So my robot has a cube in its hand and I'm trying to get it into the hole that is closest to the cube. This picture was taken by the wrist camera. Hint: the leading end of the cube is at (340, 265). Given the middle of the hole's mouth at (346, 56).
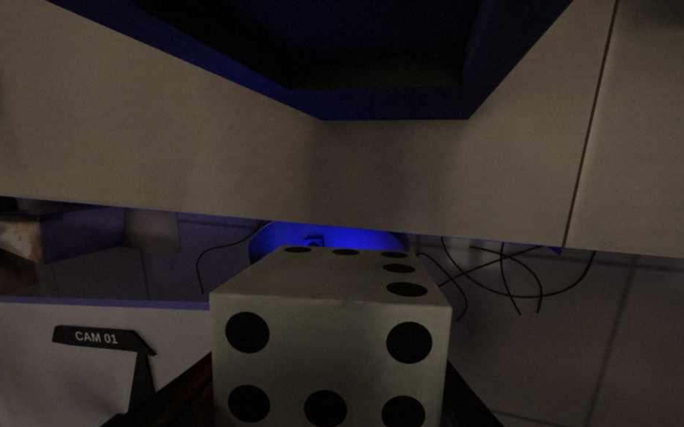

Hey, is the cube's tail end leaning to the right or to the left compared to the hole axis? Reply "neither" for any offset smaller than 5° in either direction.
neither

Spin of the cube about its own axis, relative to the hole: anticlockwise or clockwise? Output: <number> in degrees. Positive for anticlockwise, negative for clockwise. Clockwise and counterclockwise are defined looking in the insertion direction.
-11

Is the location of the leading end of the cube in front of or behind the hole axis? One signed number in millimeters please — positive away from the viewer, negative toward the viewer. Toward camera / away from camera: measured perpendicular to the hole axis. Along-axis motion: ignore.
6

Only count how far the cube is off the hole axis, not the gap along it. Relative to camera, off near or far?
Far

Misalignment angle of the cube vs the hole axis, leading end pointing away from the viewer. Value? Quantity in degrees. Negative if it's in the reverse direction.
4

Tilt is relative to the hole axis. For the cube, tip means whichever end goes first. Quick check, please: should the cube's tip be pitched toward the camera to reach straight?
Yes

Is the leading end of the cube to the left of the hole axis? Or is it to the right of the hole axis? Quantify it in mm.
1 mm left

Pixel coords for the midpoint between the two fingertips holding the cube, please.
(340, 337)

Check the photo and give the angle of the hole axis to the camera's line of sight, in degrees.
72

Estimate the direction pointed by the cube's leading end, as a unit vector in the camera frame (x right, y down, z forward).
[0.04, -0.98, -0.17]

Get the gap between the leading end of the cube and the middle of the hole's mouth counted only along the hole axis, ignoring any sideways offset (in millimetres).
60

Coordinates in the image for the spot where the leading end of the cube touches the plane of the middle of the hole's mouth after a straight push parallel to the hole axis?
(344, 64)

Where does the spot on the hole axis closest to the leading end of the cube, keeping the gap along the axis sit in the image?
(342, 271)
